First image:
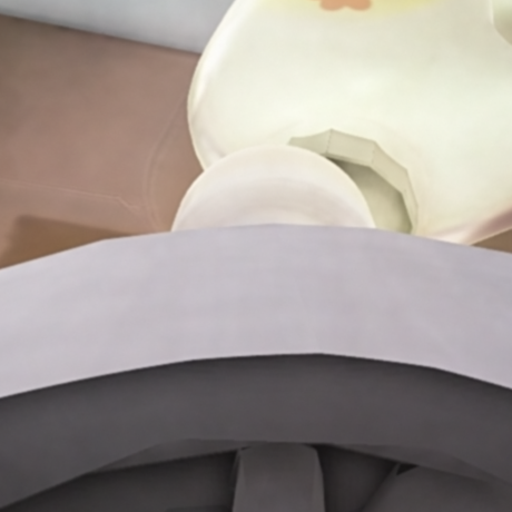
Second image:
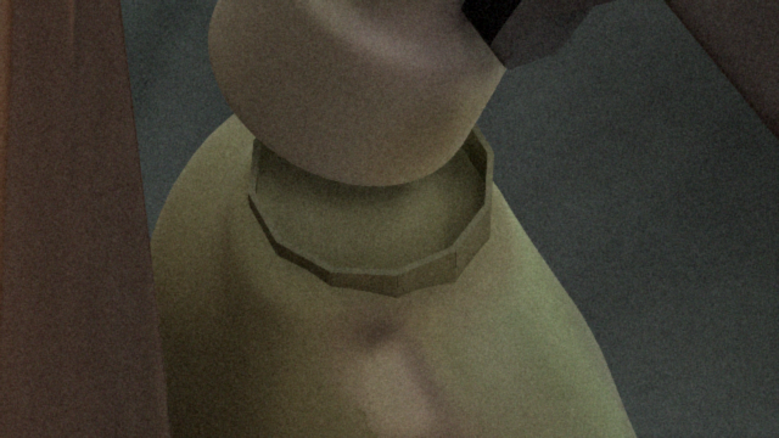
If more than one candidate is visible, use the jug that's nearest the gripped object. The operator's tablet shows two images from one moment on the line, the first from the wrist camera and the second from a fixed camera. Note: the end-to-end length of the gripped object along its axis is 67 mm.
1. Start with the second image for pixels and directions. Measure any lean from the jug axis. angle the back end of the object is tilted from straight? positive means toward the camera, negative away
-3°
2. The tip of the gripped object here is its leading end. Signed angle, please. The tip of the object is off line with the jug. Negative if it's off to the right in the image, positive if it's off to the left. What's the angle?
22°
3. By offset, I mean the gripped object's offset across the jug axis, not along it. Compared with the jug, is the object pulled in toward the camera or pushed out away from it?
Pushed out
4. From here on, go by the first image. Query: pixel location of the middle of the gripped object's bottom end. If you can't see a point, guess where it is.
[273, 241]
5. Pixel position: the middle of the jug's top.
[331, 225]
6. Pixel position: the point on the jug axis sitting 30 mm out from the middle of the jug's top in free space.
[319, 289]
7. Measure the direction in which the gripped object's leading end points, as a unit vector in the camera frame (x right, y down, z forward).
[0.01, -0.27, 0.96]
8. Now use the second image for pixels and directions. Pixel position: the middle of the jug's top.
[371, 172]
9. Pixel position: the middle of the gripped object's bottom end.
[339, 74]
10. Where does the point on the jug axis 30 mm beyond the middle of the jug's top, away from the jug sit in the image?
[371, 85]
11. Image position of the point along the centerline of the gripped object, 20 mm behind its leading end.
[374, 13]
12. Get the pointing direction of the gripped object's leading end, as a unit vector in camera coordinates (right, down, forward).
[-0.37, 0.57, 0.74]
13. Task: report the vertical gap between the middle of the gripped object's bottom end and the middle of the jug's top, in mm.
14.5 mm
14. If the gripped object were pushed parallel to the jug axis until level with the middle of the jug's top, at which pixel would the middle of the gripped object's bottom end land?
[340, 116]
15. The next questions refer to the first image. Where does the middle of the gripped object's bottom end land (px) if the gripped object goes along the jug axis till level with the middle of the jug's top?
[281, 213]
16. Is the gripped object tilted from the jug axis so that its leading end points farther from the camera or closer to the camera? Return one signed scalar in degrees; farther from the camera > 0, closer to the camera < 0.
+21
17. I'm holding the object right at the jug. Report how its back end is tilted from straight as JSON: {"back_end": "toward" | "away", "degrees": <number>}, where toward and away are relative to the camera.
{"back_end": "toward", "degrees": 21}
